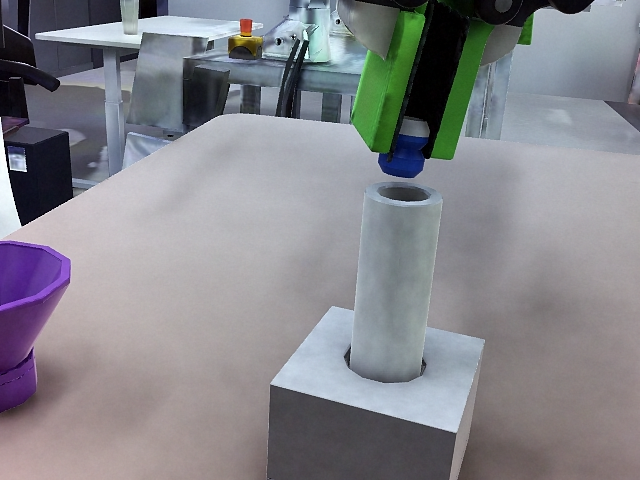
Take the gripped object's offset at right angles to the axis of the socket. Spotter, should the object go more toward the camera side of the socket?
Yes
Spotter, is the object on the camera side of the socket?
No
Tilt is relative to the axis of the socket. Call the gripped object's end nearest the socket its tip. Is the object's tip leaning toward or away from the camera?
It's leaning toward the camera.
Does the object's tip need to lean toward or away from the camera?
It needs to lean away from the camera.
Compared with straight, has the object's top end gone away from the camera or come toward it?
Away
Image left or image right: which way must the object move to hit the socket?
Image right
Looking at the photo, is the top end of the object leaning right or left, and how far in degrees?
Right, 4.9°
